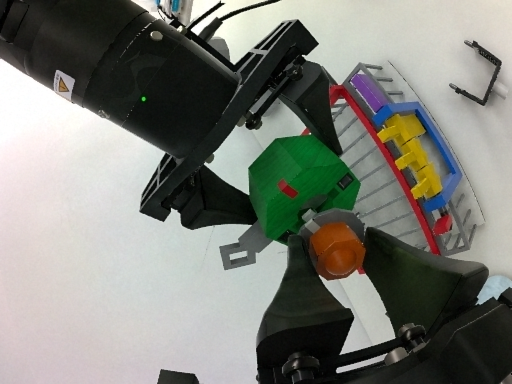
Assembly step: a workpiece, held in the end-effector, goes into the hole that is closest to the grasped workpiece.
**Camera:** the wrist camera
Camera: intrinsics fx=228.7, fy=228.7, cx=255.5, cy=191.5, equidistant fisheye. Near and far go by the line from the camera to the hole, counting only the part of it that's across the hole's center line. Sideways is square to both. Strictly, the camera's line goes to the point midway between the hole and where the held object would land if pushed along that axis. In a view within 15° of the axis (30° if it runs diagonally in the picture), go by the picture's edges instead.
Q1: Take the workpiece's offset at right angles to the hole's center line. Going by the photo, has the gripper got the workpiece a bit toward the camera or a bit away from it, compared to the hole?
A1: A bit away from the camera, 3 mm.
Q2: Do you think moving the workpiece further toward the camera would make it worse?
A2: No
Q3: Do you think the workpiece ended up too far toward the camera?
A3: No
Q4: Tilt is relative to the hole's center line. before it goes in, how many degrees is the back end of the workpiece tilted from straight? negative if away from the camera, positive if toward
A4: +20°
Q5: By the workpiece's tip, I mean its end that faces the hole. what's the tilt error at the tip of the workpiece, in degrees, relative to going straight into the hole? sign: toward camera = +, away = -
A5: -20°
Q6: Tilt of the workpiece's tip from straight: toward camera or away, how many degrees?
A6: Away, 20°
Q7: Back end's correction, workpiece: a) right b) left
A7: a
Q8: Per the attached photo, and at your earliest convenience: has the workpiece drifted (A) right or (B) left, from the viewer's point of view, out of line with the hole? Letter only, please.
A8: B
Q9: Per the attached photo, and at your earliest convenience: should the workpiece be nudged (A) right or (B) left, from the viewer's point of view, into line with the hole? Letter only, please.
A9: A
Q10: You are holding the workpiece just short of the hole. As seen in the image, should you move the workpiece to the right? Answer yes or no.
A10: Yes
